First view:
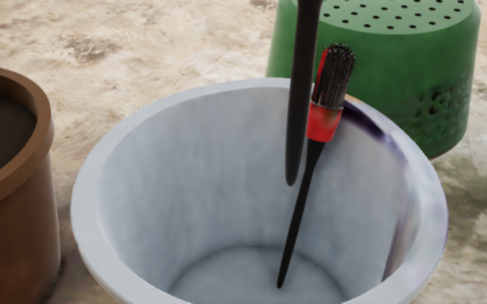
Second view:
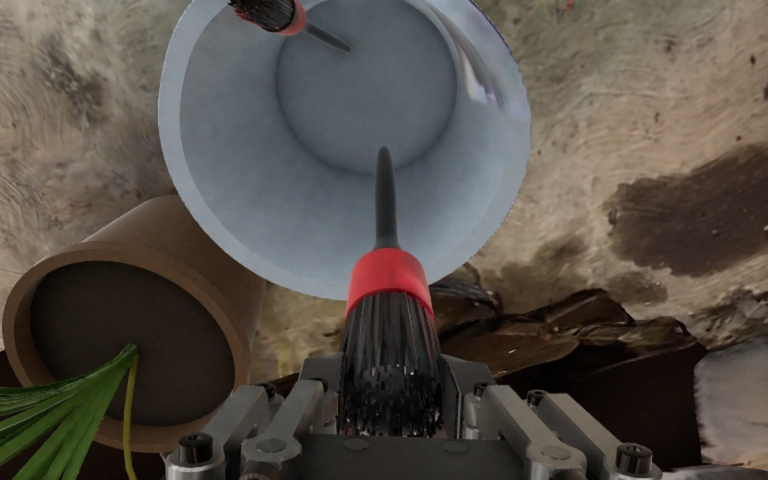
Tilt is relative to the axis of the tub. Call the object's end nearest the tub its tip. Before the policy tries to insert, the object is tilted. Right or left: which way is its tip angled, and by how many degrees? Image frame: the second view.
Left, 6 degrees
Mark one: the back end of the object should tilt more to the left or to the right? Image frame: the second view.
left
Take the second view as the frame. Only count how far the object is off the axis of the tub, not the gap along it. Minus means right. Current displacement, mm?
-25.5 mm
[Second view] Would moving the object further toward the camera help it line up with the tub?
No
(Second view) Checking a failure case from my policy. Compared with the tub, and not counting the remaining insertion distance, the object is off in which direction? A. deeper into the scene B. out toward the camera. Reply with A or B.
B
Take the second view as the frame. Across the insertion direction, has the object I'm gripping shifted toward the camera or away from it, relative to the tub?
It has shifted toward the camera.
